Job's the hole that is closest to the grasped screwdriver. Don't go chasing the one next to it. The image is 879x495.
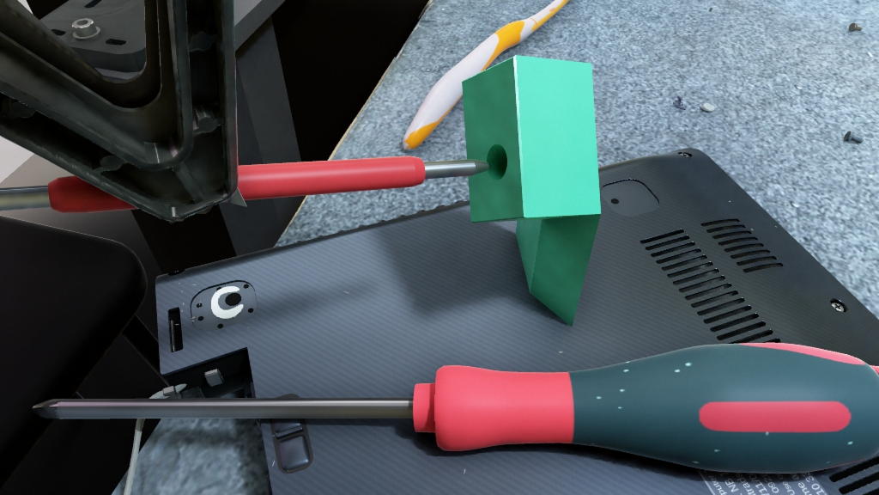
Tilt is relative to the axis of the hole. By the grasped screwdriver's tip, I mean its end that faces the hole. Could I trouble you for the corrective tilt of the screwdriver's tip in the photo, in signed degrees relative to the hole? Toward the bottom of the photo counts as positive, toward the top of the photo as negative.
+3°

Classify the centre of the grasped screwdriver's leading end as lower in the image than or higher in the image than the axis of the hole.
lower

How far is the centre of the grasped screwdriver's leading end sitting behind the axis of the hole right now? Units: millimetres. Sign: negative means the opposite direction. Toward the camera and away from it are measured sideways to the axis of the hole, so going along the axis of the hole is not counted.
-2.8

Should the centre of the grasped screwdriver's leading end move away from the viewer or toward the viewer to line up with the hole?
away

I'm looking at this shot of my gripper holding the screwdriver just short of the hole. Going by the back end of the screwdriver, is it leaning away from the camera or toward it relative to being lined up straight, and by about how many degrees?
Away from the camera, 4°

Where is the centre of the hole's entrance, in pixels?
[496, 162]

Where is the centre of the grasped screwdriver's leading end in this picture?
[487, 166]

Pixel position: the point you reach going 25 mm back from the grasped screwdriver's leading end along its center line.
[382, 173]

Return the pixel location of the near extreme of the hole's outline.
[507, 162]

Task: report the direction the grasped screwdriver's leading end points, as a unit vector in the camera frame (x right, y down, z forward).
[0.90, -0.11, 0.42]

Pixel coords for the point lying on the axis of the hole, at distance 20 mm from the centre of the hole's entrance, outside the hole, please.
[420, 162]

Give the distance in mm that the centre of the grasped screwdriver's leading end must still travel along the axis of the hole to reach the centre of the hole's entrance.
4.6 mm

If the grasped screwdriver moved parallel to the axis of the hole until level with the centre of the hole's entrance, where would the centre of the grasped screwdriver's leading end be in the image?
[503, 166]

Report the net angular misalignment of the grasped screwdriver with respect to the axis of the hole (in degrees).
5
